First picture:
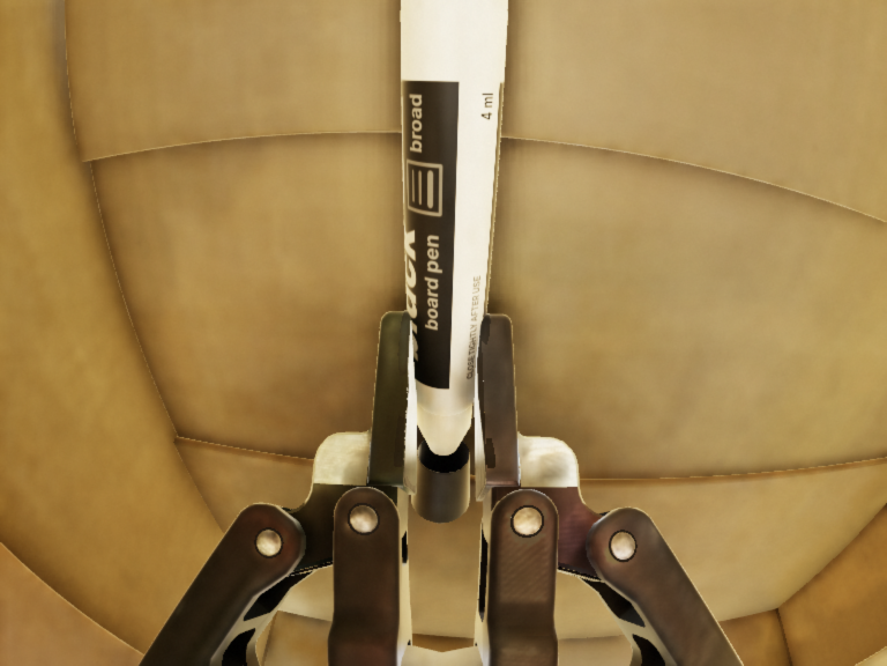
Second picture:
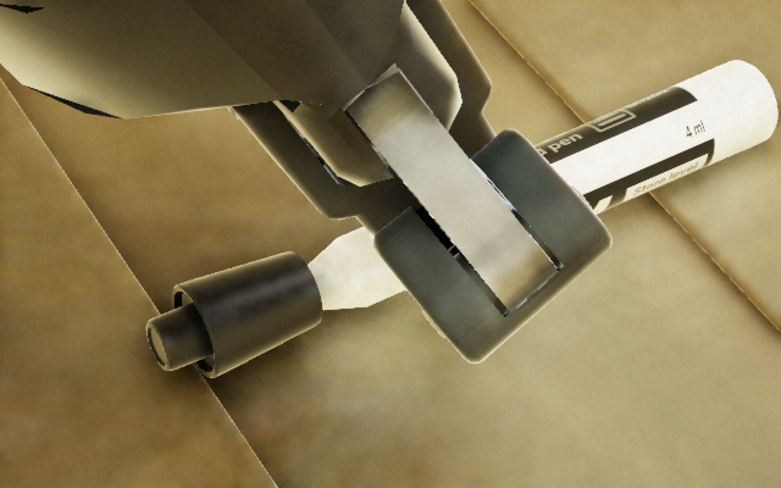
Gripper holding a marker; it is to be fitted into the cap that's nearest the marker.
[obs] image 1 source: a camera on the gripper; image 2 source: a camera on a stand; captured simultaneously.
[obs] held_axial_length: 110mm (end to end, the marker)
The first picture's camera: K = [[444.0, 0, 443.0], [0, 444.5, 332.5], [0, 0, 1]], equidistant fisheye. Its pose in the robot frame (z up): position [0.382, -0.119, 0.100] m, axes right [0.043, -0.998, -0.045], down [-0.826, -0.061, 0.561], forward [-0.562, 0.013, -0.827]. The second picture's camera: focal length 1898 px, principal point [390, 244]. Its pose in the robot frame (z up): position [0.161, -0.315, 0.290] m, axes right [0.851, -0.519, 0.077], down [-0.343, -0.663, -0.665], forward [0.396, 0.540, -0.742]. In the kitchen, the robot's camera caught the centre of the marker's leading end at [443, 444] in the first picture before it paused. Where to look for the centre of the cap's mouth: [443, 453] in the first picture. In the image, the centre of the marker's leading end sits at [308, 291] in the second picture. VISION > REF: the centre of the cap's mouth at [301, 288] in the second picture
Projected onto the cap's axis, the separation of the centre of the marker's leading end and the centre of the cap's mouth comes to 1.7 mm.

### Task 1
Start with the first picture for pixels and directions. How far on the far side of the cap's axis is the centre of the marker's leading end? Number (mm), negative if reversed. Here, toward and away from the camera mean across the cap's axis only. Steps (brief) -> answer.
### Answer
The first picture: leading end at [443, 444], cap at [443, 453]
The second picture: leading end at [308, 291], cap at [301, 288]
Let g be the gap along the axis, d the offset away from the first picture's camera, and s the offset to the right in the first picture
s ≈ -0.2 mm
In the first picture it looks 2.5 mm out along the axis: 0.65 g + 0.76 d = 2.5
In the second picture it looks 1.0 mm out along the axis: 0.94 g - 0.28 d + 0.21 s = 1.0
Solving: g = 1.7 mm, d = 1.9 mm
=> +1.9
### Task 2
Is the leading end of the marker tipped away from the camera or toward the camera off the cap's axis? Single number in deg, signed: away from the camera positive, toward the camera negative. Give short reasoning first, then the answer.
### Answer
If it were straight, the marker would be seen about 42° from end-on
It's seen about 41° from end-on
Its tail end leans 42 - 41 = 1° toward the camera, so its leading end points away from the camera
=> +1
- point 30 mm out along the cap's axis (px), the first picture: [449, 370]
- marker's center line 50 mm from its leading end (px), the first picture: [447, 285]
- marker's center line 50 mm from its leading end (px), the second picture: [522, 198]
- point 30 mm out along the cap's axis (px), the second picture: [435, 234]
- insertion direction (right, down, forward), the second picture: [-0.85, 0.34, -0.40]
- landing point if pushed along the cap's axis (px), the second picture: [300, 294]
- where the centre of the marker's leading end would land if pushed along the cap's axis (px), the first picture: [443, 448]
